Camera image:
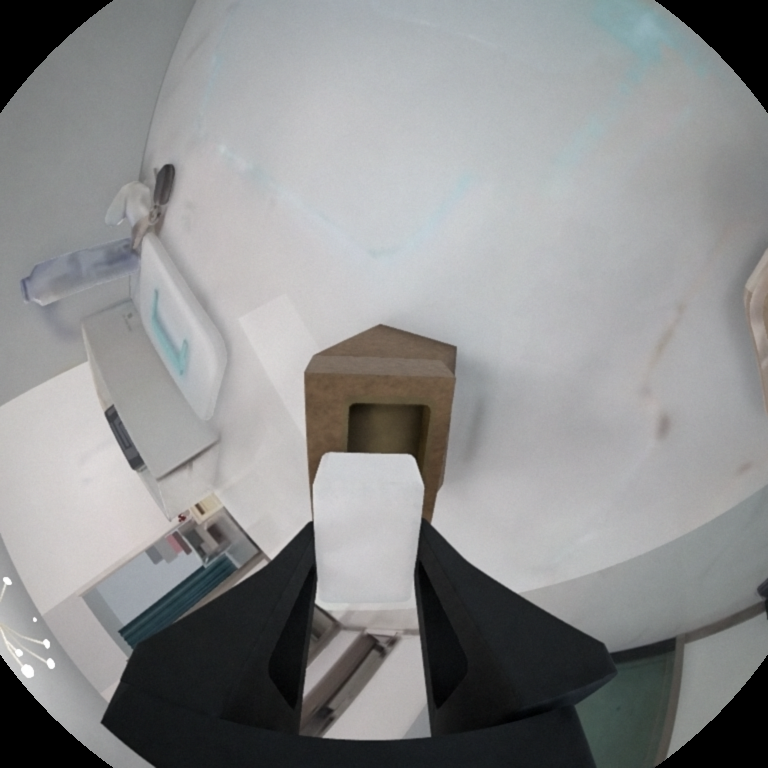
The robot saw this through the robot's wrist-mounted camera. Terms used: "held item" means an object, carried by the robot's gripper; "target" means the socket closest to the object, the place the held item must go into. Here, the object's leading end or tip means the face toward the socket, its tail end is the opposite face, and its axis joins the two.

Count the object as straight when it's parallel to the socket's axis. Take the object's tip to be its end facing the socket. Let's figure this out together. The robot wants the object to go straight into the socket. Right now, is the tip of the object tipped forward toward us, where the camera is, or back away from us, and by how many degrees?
Back away from us, 9.3 degrees.
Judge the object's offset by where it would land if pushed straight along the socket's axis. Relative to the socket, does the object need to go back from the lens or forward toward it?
Forward toward the lens, 4 mm.
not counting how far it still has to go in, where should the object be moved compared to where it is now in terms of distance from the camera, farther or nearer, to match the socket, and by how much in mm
nearer, 4 mm
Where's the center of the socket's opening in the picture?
[384, 460]
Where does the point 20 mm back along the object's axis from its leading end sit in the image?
[365, 548]
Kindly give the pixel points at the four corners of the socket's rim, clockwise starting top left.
[345, 402], [431, 404], [417, 505], [345, 505]
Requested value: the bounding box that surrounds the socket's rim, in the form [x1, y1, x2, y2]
[345, 402, 431, 505]
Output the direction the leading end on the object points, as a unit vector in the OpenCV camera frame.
[-0.05, -0.18, 0.98]
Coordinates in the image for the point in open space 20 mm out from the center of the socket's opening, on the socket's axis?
[388, 487]
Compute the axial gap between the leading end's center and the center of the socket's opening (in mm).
31 mm
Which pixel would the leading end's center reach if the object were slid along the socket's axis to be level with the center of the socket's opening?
[363, 469]
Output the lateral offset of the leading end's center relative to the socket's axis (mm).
11 mm
